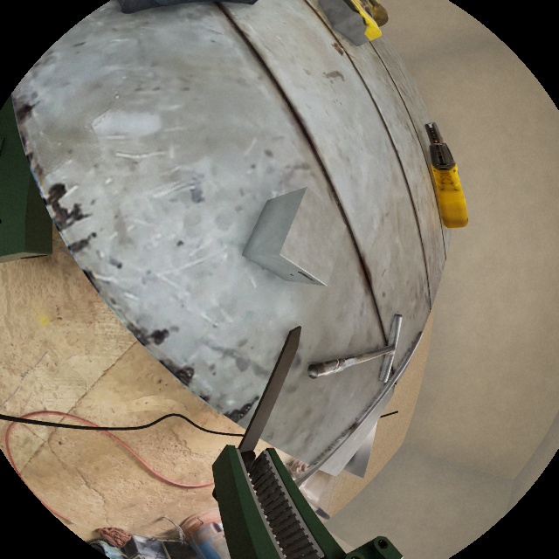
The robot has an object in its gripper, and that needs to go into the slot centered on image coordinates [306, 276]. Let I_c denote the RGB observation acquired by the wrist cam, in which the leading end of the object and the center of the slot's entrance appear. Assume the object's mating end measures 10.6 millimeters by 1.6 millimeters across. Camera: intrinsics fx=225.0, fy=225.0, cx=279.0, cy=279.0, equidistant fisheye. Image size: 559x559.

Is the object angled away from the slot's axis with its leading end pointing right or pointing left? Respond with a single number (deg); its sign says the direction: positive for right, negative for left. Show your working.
Leading end at (299, 325)
50 mm back along its center line: (262, 413)
If it were straight, that would be at (263, 414)
The difference has a component of 1.0 px left
At about 1.95 px/mm, that's 1.0 / 1.95 = 0.5 mm
Its rear end leans asin(0.5 / 50) = 1° that way, so its leading end points right
So: 1
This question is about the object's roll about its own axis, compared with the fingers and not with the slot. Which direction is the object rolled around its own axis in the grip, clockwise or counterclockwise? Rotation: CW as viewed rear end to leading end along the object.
clockwise
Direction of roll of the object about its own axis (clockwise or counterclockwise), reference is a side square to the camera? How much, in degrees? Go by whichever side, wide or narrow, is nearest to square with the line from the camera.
counterclockwise, 34°
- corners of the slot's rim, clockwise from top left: (297, 271), (301, 271), (315, 281), (311, 280)
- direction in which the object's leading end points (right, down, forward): [0.37, -0.91, 0.18]
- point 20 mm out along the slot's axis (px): (294, 310)
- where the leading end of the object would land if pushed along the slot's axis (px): (317, 276)
